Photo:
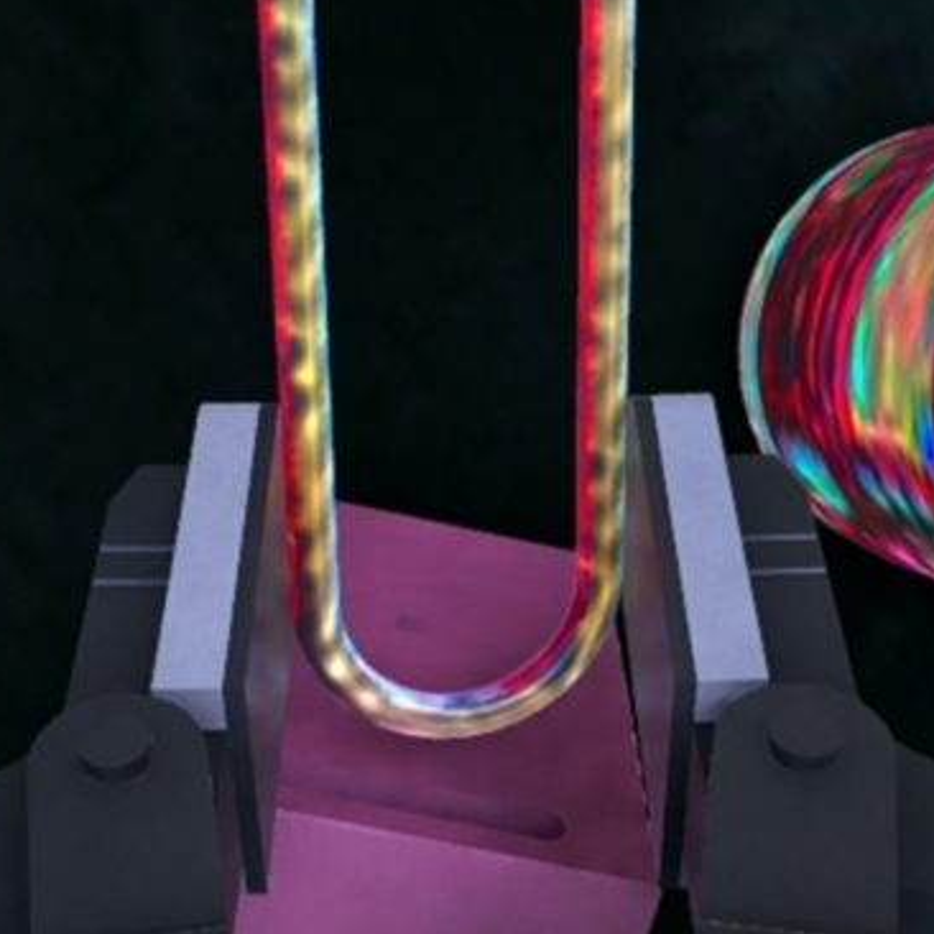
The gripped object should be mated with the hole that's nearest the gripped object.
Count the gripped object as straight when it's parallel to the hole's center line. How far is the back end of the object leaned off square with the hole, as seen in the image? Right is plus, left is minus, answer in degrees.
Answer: -15.5°
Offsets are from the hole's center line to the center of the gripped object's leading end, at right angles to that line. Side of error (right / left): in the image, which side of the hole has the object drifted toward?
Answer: Right
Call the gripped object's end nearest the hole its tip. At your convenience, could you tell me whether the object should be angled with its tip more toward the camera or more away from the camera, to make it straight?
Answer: Toward
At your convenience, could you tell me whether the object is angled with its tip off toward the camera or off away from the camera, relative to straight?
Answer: Away
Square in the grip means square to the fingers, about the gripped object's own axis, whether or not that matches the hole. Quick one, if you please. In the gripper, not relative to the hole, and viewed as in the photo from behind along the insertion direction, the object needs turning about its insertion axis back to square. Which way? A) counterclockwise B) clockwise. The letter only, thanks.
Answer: B
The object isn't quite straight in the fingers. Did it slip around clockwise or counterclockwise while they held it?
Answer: It slipped around counterclockwise, 13.1 degrees.
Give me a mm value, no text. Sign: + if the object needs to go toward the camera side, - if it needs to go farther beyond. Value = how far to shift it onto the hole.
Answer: -2.8
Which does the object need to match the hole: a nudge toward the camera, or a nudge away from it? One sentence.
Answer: It needs a nudge away from the camera.
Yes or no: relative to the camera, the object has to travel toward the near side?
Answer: No
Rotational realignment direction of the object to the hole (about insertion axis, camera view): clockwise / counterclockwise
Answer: clockwise
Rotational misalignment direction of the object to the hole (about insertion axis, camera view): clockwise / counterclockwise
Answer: counterclockwise
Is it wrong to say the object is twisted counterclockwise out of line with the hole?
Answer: No
